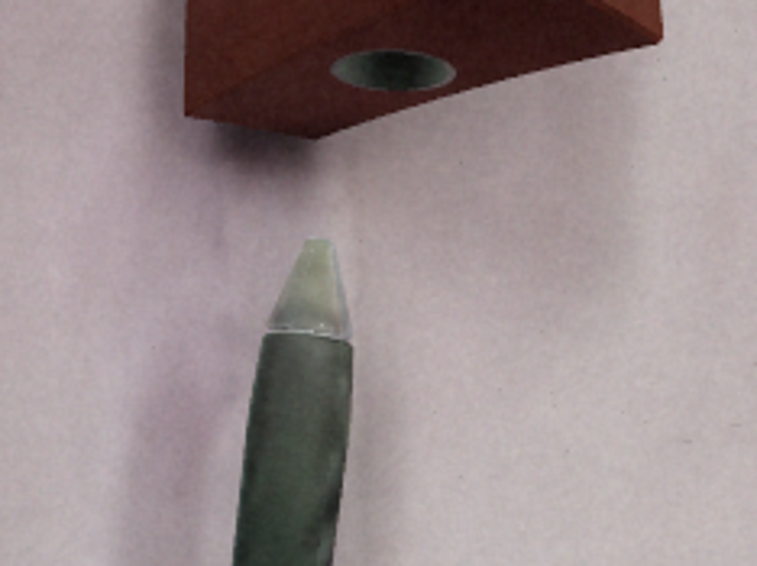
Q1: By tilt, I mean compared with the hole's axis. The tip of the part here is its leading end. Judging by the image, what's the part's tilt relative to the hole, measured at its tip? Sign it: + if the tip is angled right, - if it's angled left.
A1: 5°
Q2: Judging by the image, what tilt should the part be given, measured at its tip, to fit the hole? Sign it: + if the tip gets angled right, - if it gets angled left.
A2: -5°
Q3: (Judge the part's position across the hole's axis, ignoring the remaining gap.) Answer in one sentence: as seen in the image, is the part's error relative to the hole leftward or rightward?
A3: Its error is leftward.
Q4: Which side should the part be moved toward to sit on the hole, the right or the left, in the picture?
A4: right
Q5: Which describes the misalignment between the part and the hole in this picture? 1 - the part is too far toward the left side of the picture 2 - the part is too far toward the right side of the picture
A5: 1
